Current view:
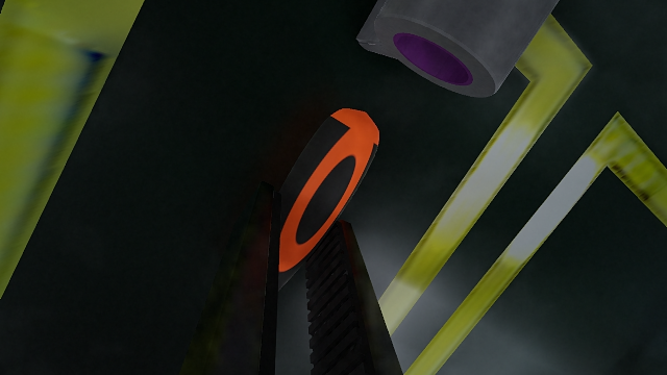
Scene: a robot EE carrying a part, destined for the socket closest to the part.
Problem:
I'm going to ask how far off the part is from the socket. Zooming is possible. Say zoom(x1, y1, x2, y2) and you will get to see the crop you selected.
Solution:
zoom(220, 0, 590, 370)
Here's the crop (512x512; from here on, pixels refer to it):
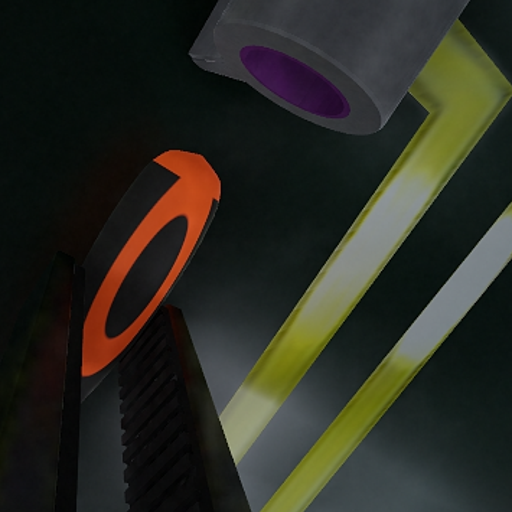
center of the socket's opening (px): (292, 84)
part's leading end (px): (201, 155)
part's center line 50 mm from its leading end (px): (95, 327)
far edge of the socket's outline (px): (282, 96)
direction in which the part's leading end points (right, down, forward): [0.52, -0.83, -0.17]
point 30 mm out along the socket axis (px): (213, 210)
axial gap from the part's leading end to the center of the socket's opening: 20.8 mm
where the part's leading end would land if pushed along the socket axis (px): (251, 74)
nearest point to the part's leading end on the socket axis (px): (237, 173)
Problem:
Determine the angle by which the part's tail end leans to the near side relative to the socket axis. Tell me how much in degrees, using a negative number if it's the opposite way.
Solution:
0
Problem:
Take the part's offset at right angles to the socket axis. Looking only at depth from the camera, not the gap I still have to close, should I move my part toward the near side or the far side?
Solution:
Toward the near side.
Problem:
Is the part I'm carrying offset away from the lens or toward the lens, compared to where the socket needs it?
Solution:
It's offset away from the lens.
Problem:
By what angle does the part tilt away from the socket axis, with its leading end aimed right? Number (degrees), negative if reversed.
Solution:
0
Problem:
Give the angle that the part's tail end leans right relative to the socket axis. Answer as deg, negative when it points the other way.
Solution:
0
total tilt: 0°
